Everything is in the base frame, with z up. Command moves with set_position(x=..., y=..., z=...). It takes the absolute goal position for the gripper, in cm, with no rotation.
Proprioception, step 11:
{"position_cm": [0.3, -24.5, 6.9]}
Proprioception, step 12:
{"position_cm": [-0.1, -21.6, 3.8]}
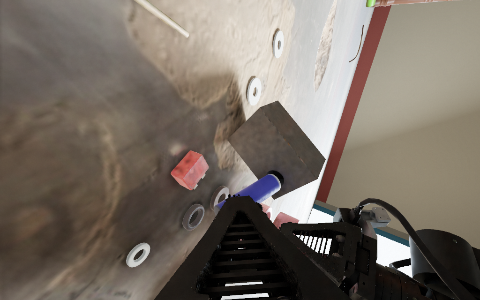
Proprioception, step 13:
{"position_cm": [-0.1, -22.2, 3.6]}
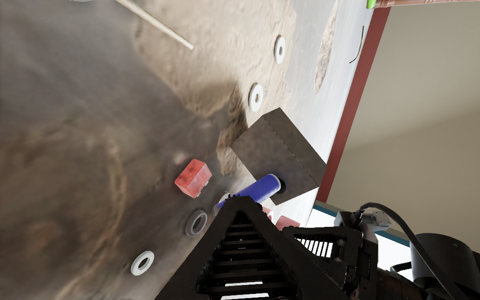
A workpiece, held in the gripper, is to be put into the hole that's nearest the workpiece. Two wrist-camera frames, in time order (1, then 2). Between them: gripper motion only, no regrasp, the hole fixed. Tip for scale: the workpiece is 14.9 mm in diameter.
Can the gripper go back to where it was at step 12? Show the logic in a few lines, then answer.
Now at [-0.1, -22.2, 3.6]
Move by [0.0, 0.6, 0.2]
x: -0.1 + 0.0 = -0.1
y: -22.2 + 0.6 = -21.6
z: 3.6 + 0.2 = 3.8
Answer: set_position(x=-0.1, y=-21.6, z=3.8)
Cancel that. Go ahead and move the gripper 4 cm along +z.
set_position(x=-0.1, y=-22.2, z=7.6)
